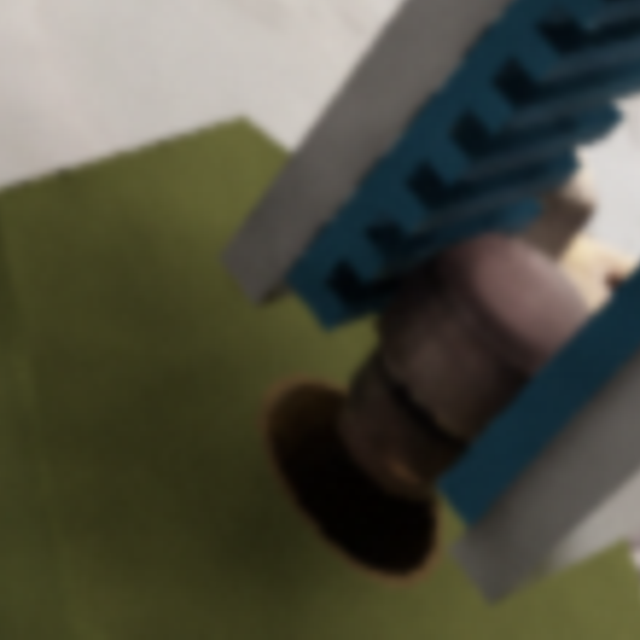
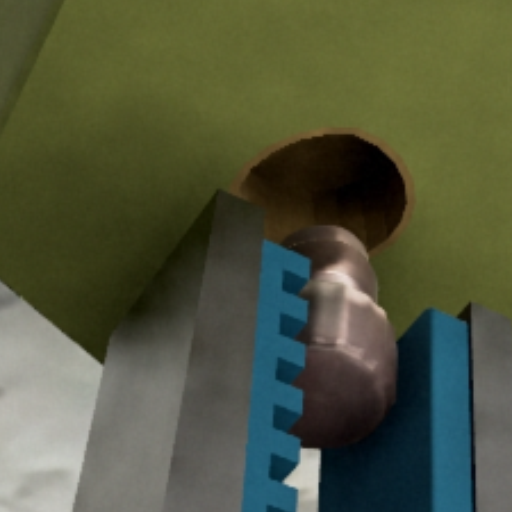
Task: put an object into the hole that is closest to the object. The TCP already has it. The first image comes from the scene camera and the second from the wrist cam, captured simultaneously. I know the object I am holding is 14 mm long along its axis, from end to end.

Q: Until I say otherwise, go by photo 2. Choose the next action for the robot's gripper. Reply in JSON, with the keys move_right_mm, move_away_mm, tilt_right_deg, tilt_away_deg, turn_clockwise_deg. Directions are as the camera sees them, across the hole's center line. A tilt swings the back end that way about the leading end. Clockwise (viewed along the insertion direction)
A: {"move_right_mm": 0.7, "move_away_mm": -1.7, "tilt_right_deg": 7, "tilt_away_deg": 0, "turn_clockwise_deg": 0}
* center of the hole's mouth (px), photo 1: (355, 475)
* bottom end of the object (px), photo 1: (390, 448)
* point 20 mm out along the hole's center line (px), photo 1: (584, 284)
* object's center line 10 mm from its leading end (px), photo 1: (488, 340)
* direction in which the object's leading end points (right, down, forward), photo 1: [-0.48, 0.72, 0.50]
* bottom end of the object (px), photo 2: (321, 258)
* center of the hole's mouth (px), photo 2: (323, 200)
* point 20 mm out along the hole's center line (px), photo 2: (349, 399)
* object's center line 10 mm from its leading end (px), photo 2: (317, 358)
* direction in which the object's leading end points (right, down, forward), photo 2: [-0.01, -0.74, 0.67]
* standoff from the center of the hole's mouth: 4.4 mm
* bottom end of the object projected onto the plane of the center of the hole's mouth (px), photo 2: (316, 218)
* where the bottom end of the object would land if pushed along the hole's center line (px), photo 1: (342, 487)
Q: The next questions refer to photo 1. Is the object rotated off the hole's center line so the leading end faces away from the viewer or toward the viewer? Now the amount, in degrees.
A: away, 3°
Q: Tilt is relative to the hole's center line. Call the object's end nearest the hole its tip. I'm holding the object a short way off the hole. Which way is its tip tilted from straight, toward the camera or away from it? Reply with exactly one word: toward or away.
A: away
